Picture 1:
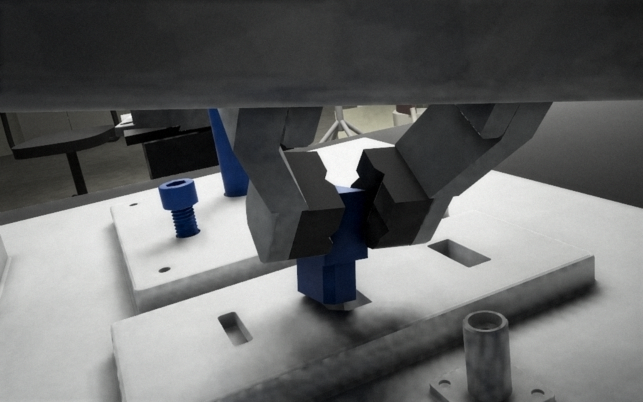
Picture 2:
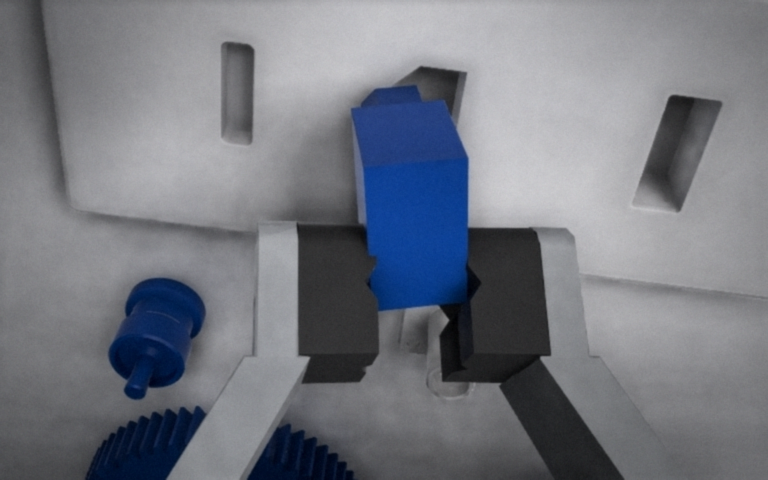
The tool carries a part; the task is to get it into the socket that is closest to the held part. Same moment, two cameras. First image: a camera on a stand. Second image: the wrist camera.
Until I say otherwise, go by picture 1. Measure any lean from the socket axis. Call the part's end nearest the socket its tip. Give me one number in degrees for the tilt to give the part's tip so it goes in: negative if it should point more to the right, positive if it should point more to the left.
-7°
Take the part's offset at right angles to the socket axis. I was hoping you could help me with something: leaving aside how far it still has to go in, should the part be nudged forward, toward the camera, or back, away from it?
back
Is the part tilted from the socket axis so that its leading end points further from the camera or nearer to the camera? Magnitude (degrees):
9° nearer
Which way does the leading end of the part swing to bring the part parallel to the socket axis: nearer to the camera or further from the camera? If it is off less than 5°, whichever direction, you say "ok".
further
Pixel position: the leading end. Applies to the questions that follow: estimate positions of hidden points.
(324, 294)
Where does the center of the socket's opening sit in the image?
(337, 293)
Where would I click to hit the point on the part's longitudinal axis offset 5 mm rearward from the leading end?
(323, 274)
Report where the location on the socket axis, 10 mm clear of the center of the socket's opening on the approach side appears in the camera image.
(331, 257)
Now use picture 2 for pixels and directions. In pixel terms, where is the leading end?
(390, 140)
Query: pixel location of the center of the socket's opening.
(421, 125)
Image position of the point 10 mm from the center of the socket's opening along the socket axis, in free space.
(419, 162)
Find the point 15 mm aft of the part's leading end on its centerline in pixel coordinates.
(405, 191)
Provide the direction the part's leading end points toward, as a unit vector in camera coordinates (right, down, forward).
[-0.12, -0.54, 0.83]
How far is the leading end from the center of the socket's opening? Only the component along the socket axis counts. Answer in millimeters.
2.1 mm
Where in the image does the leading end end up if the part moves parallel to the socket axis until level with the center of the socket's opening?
(391, 132)
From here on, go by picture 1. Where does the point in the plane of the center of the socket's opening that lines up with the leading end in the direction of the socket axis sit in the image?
(325, 301)
